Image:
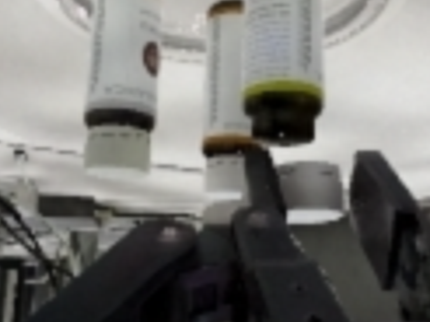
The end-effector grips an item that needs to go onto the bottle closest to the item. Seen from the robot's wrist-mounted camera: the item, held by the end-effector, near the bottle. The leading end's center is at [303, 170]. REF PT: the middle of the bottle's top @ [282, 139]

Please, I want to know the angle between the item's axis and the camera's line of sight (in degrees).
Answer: 75

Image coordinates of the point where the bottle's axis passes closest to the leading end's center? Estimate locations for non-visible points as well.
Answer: [282, 169]

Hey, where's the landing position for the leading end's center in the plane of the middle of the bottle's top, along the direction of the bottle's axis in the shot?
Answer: [303, 140]

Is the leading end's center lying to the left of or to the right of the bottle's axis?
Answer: Right

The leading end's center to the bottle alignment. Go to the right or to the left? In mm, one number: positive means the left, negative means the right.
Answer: 6.0

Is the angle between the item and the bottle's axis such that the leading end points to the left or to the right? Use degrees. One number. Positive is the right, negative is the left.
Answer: -2

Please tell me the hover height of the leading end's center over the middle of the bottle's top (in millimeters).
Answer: 8.9

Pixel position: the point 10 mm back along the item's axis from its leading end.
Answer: [305, 204]

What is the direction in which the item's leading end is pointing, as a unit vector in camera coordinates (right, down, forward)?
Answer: [0.01, -0.95, 0.31]

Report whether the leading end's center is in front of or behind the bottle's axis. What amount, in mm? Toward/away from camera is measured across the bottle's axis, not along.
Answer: Hard to tell from this view: somewhere between 9.0 mm in front and 8.0 mm behind. A closer look or another angle would help.
